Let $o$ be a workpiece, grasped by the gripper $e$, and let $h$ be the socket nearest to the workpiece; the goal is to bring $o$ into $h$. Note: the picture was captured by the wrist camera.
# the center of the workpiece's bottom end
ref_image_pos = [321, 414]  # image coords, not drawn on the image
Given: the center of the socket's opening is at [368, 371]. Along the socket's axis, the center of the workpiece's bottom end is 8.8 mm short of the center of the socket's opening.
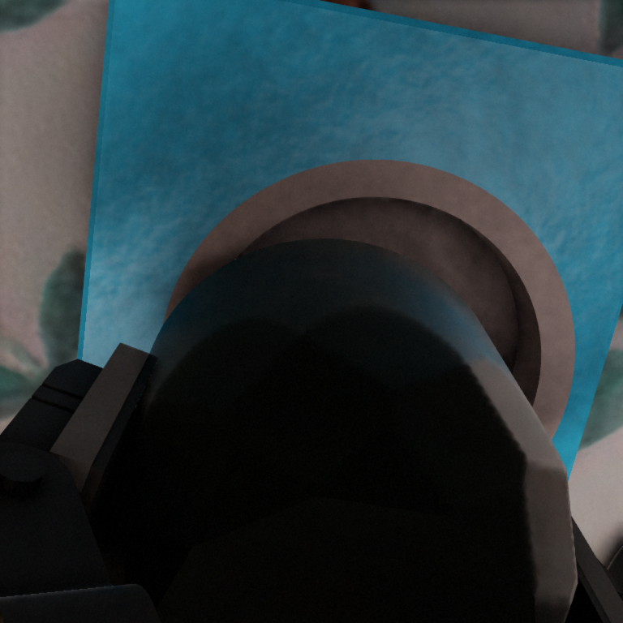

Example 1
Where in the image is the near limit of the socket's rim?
[335, 200]
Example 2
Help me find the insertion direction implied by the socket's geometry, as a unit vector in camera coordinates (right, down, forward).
[-0.03, -0.28, 0.96]
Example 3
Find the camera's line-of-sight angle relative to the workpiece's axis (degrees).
27
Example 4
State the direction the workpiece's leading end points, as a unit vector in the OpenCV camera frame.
[-0.02, -0.32, 0.95]
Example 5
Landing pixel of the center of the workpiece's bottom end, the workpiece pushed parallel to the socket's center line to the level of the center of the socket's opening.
[320, 398]
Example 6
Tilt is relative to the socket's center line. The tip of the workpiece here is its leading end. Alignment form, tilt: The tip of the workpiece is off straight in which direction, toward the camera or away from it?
The tip is off straight by 3° toward the camera.
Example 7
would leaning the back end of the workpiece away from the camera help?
no
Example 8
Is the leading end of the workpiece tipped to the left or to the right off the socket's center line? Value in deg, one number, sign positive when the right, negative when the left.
1
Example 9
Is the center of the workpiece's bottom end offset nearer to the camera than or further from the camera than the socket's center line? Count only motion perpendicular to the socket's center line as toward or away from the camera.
Further
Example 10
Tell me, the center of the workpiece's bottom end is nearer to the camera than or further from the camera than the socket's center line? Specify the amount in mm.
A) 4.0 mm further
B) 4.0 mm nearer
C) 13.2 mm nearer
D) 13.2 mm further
A
